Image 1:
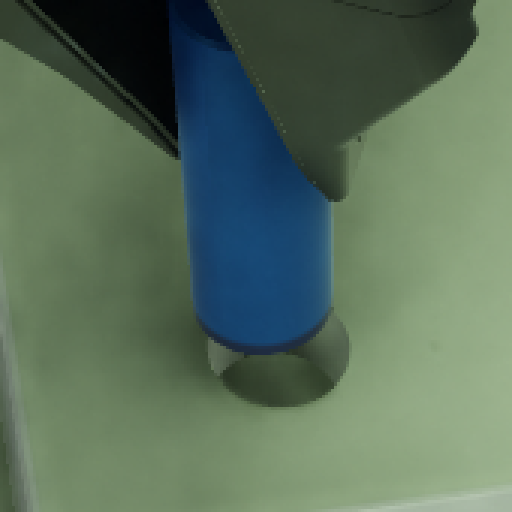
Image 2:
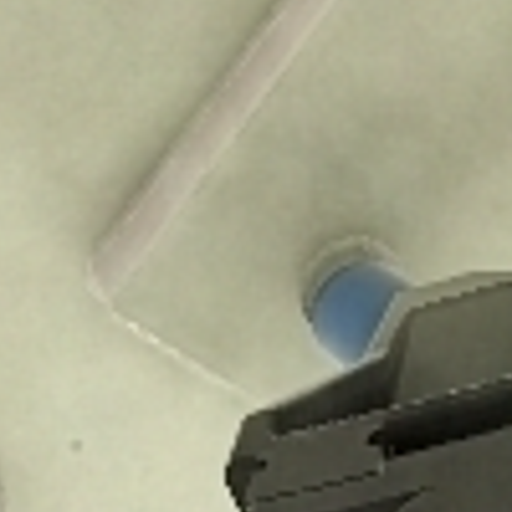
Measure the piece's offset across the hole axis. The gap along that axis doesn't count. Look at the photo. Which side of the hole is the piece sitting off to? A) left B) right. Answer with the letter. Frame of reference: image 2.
A
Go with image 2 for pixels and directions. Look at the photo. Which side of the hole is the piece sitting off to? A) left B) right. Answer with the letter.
A
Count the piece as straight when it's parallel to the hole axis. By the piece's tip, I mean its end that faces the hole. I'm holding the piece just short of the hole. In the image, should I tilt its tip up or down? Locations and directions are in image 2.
Up
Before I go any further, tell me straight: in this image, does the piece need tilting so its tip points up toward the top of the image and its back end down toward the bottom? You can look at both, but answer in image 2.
Yes
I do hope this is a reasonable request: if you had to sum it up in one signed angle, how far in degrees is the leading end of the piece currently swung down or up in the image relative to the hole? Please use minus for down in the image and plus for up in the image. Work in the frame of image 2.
-5°
